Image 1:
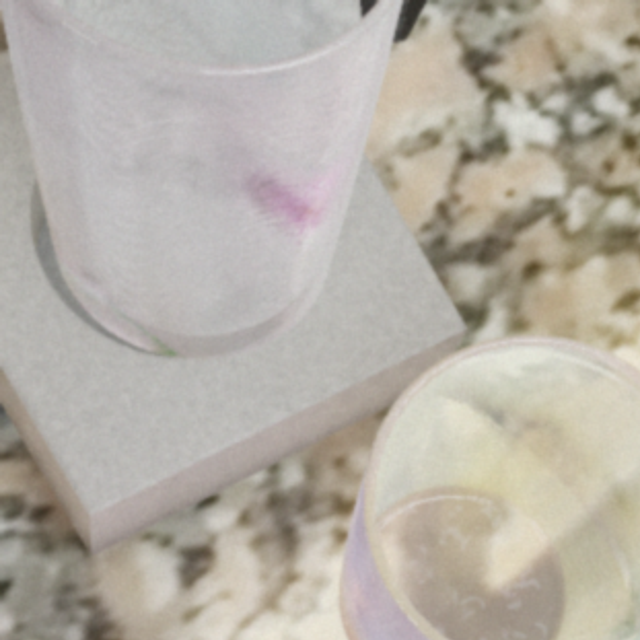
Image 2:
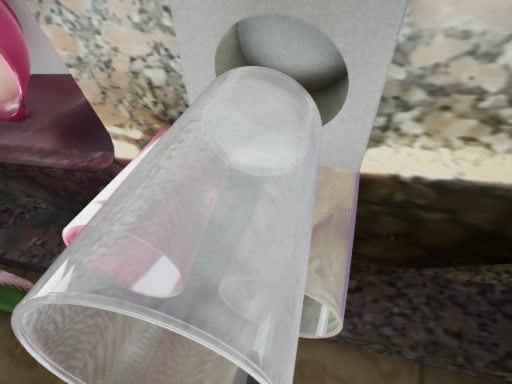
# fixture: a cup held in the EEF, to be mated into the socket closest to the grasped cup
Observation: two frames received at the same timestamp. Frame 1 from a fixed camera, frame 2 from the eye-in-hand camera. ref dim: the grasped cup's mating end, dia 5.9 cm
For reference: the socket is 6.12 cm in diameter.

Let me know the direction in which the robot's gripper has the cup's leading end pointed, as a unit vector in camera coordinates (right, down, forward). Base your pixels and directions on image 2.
[0.24, -0.66, 0.71]
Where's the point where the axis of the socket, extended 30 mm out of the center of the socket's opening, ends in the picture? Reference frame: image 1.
(185, 172)
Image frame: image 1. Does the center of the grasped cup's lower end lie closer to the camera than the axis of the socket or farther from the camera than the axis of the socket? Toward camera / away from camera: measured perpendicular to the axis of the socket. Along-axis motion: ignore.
closer
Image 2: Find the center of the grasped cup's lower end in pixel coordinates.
(260, 123)
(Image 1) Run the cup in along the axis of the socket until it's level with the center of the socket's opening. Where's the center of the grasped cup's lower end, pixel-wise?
(191, 271)
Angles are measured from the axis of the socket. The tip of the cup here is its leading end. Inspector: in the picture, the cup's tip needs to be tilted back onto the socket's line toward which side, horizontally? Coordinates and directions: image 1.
Left
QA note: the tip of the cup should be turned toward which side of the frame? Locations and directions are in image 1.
Left
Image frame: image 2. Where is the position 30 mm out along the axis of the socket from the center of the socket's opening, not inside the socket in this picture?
(258, 125)
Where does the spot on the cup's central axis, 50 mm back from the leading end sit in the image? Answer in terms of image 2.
(226, 200)
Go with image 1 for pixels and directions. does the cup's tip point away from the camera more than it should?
no
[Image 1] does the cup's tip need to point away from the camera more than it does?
yes
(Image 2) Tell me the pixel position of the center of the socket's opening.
(278, 81)
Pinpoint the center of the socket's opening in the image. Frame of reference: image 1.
(180, 222)
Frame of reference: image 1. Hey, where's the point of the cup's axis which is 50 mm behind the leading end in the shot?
(198, 113)
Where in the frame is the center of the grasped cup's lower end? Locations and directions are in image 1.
(194, 244)
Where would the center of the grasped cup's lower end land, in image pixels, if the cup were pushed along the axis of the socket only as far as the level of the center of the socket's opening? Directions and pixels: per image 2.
(271, 99)
